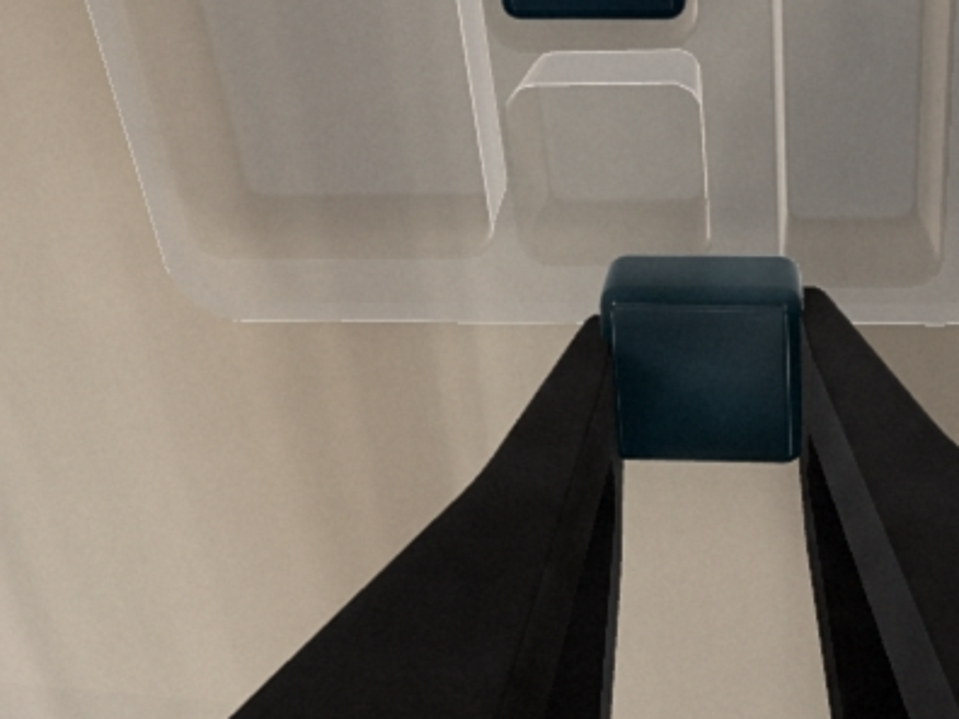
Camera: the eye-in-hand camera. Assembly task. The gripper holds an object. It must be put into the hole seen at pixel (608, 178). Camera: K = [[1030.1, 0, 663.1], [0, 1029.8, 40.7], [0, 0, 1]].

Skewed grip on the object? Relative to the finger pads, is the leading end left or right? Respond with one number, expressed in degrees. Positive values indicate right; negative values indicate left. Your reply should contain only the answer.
+4

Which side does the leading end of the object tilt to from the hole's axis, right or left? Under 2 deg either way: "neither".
neither

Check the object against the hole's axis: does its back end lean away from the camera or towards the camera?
Towards

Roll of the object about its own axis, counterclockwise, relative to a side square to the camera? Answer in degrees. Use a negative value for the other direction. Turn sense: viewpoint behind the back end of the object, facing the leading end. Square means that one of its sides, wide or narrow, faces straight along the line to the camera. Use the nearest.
+6

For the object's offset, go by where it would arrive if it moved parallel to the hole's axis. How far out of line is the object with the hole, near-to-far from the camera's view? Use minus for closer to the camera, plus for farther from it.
+11.8 mm

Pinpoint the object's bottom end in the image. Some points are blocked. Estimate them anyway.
(706, 330)

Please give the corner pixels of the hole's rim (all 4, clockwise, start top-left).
(498, 87), (700, 83), (711, 264), (523, 264)

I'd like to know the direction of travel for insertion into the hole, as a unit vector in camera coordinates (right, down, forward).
[0.09, -0.39, 0.92]

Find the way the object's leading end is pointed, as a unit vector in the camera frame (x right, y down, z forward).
[0.09, -0.30, 0.95]

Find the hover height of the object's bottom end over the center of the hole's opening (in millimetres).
8.4 mm

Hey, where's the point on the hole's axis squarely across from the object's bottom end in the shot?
(596, 219)

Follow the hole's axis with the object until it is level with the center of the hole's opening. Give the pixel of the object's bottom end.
(710, 284)
